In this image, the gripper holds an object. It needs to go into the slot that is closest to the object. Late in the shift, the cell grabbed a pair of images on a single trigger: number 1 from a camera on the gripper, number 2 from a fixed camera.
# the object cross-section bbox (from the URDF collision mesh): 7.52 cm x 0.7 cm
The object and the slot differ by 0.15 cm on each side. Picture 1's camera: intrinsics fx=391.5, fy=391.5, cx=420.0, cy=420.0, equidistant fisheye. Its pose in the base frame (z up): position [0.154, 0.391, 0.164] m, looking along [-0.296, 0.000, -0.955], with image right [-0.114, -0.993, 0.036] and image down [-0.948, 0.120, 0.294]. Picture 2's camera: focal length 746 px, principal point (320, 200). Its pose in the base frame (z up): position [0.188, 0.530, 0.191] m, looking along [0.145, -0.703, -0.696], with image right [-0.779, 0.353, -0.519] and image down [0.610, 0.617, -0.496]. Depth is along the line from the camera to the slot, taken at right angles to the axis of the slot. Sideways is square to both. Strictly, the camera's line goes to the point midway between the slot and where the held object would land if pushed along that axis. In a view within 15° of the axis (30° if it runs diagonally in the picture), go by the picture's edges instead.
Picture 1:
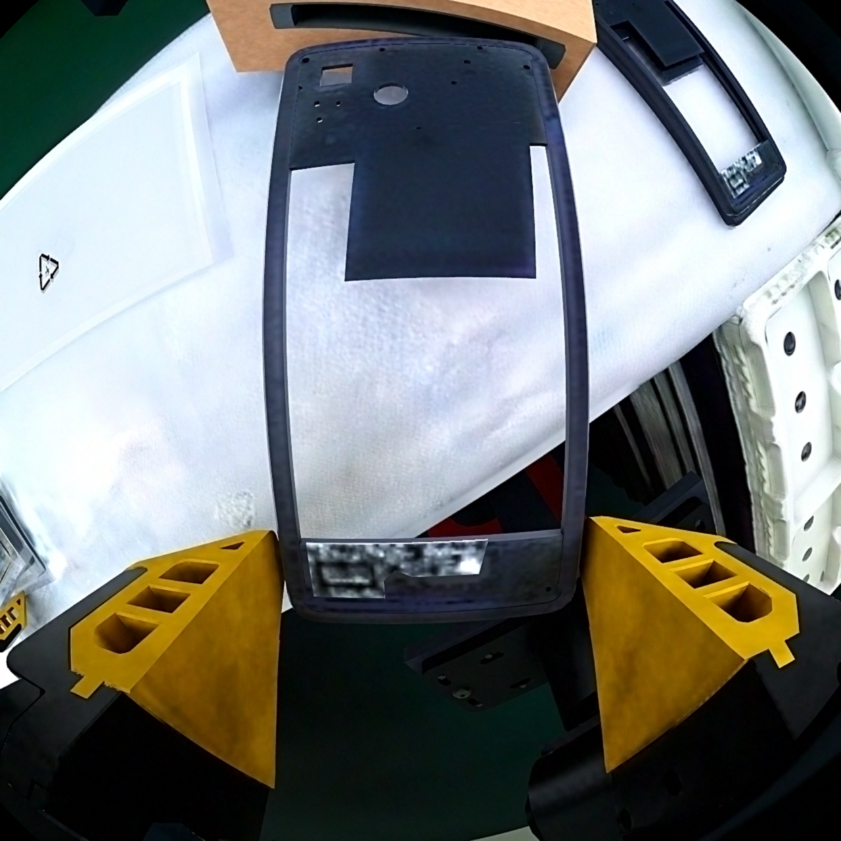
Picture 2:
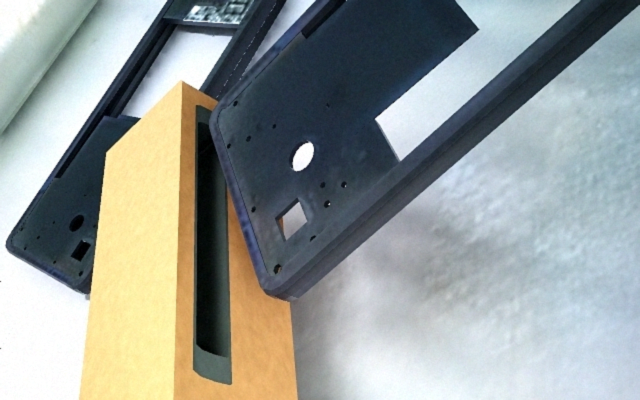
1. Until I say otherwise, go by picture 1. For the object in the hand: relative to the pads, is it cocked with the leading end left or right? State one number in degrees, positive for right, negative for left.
0
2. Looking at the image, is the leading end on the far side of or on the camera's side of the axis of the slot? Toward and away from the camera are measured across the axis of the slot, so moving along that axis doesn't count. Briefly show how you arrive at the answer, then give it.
Picture 1: leading end at (415, 42), slot at (414, 21)
Picture 2: leading end at (237, 204), slot at (211, 226)
Let g be the gap along the axis, d the offset away from picture 1's camera, and s the offset to the right in picture 1
s ≈ 2.7 mm
In picture 1 it looks 6.4 mm out along the axis: 0.58 g + 0.82 d - 0.01 s = 6.4
In picture 2 it looks -0.4 mm across the axis (down is positive): 0.88 d - 0.47 s = -0.4
Solving: g = 9.7 mm, d = 1.0 mm
Answer: far side
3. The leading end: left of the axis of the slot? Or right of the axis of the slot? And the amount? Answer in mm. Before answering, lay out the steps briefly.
Leading end at (415, 42), slot at (414, 21)
Gap along the axis ≈ 9.8 mm
Pushed straight in, it lands at (421, 26)
Its miss has a component of 8.7 px right
Scale that way ≈ 3.28 px/mm
Offset = 8.7 / 3.28 = 2.7 mm
Answer: 2.7 mm right
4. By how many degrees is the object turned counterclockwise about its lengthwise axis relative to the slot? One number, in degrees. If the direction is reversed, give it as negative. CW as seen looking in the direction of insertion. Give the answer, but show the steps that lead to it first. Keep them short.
Across its leading end, its midline runs from (298, 53) to (532, 49)
Matched to the slot, that would run from (296, 48) to (530, 54)
So it's rolled about 4° counterclockwise
Answer: 4
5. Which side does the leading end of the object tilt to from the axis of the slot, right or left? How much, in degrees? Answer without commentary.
13 degrees left
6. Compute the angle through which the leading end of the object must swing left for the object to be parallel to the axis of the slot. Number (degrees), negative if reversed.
-13
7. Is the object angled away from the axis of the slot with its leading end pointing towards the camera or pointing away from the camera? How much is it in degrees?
1 degree towards
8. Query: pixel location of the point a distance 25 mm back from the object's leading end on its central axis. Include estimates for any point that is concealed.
(418, 98)
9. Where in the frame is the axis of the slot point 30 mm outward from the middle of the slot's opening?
(392, 77)
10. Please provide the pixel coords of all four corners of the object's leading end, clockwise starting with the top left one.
(295, 46), (535, 42), (529, 56), (301, 61)
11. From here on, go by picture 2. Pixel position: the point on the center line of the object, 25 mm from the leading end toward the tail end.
(300, 144)
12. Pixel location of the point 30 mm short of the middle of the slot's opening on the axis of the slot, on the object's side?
(283, 170)
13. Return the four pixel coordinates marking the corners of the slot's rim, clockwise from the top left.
(197, 119), (223, 133), (228, 358), (196, 348)
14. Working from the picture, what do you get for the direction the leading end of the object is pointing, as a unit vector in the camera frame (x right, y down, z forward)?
[-0.70, 0.64, 0.34]
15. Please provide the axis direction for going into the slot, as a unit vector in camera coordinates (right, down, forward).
[-0.69, 0.50, 0.52]
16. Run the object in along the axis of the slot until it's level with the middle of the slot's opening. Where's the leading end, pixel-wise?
(215, 221)
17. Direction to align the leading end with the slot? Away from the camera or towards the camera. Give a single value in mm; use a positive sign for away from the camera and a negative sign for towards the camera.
-2.8
